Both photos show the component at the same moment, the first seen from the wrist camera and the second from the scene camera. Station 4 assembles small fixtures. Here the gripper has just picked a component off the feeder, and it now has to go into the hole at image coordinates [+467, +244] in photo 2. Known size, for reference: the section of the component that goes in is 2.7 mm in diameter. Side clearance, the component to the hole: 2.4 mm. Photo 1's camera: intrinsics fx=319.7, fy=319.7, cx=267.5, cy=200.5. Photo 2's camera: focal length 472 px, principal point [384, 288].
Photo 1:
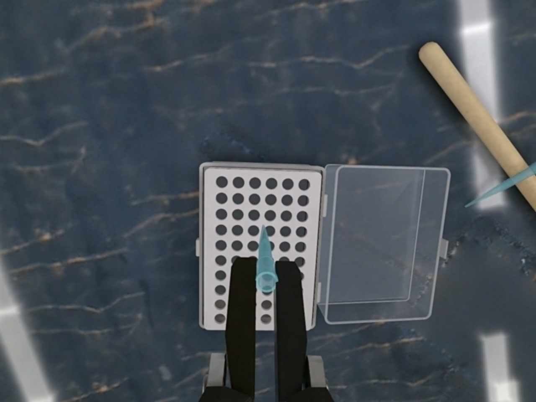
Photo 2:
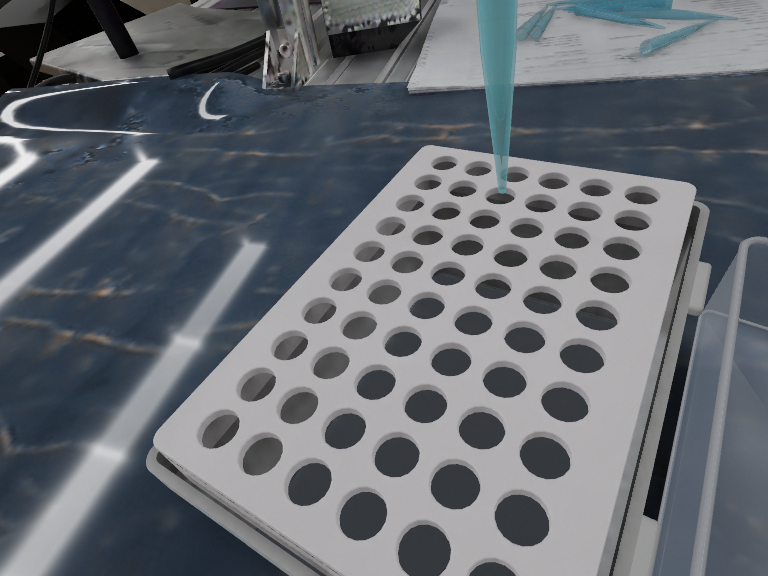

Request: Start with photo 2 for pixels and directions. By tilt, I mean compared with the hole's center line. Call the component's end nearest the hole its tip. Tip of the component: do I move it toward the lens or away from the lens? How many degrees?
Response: Toward the lens, 3.9°

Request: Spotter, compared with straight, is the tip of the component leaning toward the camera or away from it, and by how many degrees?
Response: Away from the camera, 3.9°

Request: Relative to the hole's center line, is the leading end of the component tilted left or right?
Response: right

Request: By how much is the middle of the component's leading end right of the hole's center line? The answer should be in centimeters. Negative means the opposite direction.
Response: 0.80

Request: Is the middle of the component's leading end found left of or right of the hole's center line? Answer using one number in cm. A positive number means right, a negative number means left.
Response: 0.80

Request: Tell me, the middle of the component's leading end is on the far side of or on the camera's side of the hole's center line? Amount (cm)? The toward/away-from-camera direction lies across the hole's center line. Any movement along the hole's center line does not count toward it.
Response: far side, 0.40 cm
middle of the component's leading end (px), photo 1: [263, 225]
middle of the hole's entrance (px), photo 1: [253, 230]
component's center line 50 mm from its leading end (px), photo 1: [265, 260]
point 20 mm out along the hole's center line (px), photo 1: [253, 240]
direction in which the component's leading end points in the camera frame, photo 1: [-0.03, -0.25, 0.97]
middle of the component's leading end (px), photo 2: [502, 191]
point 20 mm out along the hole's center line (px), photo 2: [464, 170]
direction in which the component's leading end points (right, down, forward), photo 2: [0.21, 0.65, 0.73]
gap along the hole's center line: 1.16 cm
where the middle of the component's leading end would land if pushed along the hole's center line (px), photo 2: [501, 232]
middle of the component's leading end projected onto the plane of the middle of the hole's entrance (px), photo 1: [262, 221]
